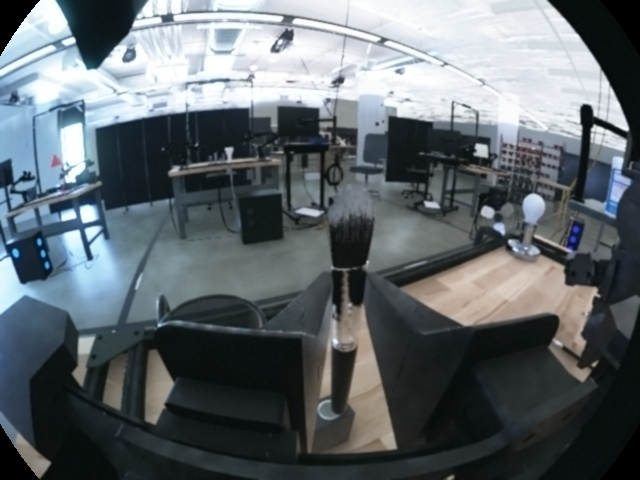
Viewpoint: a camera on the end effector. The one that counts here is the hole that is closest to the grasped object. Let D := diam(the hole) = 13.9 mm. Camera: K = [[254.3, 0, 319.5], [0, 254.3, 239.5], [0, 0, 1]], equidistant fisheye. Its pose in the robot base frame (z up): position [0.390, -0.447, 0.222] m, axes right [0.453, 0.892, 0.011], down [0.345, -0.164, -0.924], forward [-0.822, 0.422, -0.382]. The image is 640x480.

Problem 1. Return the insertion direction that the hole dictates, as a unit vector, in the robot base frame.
[0.00, 0.00, -1.00]
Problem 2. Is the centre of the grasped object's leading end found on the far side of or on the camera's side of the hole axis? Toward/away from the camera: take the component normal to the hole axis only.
Camera's side
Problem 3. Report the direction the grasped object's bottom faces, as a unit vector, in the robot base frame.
[-0.01, 0.02, -1.00]
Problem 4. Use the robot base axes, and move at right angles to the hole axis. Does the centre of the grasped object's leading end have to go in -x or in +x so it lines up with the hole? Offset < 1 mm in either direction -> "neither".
-x
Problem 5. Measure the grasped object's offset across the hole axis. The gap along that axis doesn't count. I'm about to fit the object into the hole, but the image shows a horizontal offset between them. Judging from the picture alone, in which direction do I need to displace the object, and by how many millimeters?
Left, 6 mm.
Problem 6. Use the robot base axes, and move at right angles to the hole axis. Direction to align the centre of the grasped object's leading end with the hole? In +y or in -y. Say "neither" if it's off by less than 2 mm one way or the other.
-y
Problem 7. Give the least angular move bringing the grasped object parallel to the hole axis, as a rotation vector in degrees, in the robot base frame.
[-1, 0, 0]
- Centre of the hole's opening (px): (329, 409)
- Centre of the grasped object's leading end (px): (338, 411)
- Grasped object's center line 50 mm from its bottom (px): (342, 370)
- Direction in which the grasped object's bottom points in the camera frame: [0.00, 0.92, 0.39]
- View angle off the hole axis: 29°
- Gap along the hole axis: 2 mm
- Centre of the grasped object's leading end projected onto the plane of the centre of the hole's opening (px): (338, 412)
